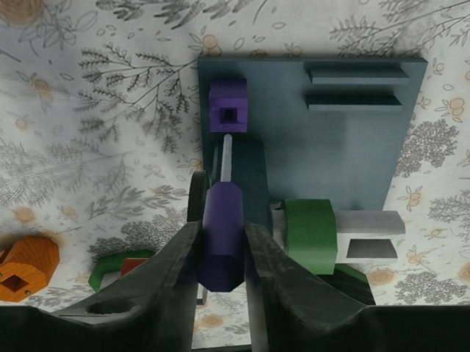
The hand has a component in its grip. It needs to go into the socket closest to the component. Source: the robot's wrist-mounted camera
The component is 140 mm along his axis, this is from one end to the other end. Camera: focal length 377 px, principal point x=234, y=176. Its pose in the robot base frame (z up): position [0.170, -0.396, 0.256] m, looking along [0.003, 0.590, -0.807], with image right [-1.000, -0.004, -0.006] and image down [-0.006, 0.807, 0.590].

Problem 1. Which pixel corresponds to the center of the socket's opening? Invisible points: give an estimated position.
x=228, y=115
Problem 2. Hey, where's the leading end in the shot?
x=228, y=137
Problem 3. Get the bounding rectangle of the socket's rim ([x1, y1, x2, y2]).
[220, 108, 236, 122]
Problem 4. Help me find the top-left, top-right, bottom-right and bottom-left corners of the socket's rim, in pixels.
x=220, y=108, x=236, y=108, x=236, y=122, x=220, y=122
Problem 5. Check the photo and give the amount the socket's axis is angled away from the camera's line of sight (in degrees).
27°
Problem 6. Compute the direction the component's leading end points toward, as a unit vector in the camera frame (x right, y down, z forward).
[0.00, -0.42, 0.91]
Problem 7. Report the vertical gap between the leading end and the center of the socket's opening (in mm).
14 mm
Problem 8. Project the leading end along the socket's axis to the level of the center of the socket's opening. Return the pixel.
x=228, y=126
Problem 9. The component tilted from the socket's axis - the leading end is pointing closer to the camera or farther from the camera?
farther
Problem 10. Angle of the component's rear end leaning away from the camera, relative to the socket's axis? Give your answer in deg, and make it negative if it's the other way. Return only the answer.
-11
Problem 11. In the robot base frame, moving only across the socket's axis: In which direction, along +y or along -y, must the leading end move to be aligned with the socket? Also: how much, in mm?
-y, 9 mm
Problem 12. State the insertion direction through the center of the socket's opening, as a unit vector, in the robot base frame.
[0.00, 0.00, -1.00]
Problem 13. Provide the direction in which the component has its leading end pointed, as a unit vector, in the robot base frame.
[0.00, 0.19, -0.98]
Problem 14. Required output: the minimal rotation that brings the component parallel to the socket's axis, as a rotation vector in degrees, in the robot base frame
[-11, 0, 0]
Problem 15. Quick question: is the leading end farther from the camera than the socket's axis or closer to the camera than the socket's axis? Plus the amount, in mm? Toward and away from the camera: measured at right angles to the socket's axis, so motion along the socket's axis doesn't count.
farther, 9 mm
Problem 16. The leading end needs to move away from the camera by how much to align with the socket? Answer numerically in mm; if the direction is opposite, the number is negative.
-9
